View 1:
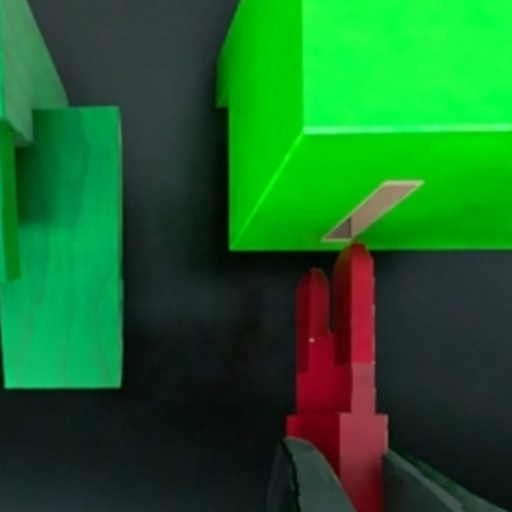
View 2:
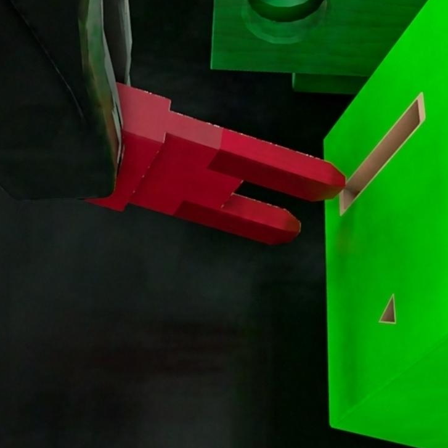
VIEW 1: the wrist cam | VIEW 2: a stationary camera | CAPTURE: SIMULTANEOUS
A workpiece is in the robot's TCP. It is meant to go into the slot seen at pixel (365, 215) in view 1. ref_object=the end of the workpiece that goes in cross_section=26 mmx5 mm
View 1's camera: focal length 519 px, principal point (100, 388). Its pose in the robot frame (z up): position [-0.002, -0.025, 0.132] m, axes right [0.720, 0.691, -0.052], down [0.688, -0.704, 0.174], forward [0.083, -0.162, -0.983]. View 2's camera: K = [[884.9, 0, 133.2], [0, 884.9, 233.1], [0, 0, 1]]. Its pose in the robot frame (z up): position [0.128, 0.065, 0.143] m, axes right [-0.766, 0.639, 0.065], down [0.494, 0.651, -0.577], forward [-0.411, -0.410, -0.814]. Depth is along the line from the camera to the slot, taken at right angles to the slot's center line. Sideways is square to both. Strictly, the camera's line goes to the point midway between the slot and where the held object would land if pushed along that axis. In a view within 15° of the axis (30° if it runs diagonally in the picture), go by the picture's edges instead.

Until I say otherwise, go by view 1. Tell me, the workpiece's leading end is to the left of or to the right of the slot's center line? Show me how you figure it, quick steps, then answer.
Leading end at (330, 259), slot at (365, 215)
Gap along the axis ≈ 3.1 mm
Pushed straight in, it lands at (330, 246)
Its miss has a component of 35.0 px to the left
Scale that way ≈ 5.2 px/mm
Offset = 35.0 / 5.2 = 6.7 mm
Final answer: Left

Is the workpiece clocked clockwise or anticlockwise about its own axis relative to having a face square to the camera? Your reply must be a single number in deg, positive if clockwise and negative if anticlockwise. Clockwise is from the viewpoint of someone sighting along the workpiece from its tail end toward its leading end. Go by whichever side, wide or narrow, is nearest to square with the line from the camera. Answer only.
27

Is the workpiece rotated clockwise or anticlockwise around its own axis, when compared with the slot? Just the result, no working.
Clockwise

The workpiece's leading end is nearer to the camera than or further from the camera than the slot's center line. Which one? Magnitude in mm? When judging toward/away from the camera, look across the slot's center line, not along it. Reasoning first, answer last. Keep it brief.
View 1: leading end at (330, 259), slot at (365, 215)
View 2: leading end at (317, 211), slot at (378, 157)
Let g be the gap along the axis, d the offset away from view 1's camera, and s the offset to the right in view 1
s ≈ -6.7 mm
In view 1 it looks 8.6 mm out along the axis: 0.94 g + 0.33 d + 0.01 s = 8.6
In view 2 it looks 13.4 mm across the axis (down is positive): 0.93 d + 0.37 s = 13.4
Solving: g = 3.2 mm, d = 17.1 mm
Final answer: Further, 17.1 mm

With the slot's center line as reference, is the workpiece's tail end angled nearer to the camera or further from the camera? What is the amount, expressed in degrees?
Nearer, 1°

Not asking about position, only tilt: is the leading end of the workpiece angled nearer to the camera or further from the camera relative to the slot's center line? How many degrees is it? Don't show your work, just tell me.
Further, 1°

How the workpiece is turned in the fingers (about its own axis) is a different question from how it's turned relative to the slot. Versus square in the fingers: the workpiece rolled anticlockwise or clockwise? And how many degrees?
Clockwise, 6°
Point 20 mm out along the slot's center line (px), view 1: (366, 316)
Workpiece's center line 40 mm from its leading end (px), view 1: (332, 432)
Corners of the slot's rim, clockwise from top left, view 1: (324, 238), (383, 185), (418, 184), (350, 238)
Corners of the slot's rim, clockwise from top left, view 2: (417, 98), (420, 123), (343, 211), (343, 187)
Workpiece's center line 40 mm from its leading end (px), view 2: (125, 152)
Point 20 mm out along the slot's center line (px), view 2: (277, 127)
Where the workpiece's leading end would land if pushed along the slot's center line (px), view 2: (331, 215)

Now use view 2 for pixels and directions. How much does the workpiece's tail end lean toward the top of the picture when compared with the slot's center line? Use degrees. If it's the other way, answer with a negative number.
1
